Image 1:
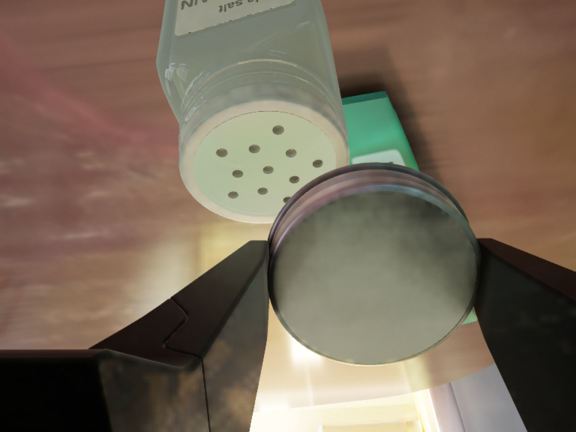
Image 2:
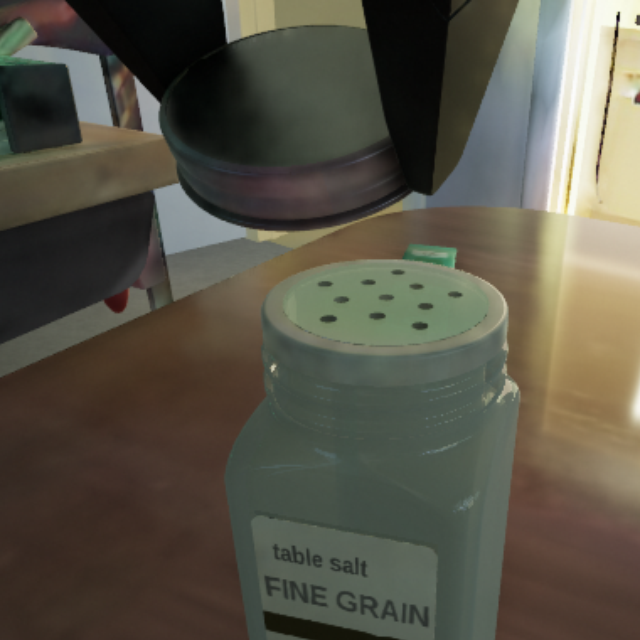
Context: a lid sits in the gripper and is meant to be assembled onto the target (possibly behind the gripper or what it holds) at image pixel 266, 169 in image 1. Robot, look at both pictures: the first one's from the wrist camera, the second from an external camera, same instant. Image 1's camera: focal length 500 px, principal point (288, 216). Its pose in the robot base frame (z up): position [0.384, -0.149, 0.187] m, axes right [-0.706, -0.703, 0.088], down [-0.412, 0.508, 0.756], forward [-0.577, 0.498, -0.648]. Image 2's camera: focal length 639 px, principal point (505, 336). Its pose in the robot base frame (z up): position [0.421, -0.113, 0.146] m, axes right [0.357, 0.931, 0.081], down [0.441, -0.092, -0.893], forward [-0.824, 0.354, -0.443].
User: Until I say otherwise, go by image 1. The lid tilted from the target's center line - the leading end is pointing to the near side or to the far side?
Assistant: far side
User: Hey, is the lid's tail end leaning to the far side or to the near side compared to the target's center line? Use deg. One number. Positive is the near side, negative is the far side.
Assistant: +26
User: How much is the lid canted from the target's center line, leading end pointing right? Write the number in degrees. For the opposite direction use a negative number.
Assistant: +3
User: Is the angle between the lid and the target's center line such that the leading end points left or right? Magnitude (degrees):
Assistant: 3° right
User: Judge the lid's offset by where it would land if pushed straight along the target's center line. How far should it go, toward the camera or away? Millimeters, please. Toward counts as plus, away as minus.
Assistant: +12 mm
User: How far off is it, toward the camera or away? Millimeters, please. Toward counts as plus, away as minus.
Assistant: -12 mm
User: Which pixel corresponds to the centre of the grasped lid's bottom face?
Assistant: (367, 258)
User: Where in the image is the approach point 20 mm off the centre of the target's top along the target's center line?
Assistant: (272, 238)
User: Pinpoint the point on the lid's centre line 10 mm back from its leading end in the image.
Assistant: (373, 283)
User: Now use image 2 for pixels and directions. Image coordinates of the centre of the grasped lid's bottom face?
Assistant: (315, 144)
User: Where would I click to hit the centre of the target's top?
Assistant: (387, 298)
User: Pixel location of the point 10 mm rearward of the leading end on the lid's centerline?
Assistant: (301, 90)
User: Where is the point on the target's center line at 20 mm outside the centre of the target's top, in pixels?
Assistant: (387, 174)
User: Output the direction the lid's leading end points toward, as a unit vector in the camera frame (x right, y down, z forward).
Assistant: [0.00, 0.61, 0.79]
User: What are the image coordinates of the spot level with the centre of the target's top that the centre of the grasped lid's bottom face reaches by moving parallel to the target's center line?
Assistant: (321, 256)
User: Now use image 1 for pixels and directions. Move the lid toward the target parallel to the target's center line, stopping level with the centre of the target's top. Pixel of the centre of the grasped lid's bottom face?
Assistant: (352, 192)
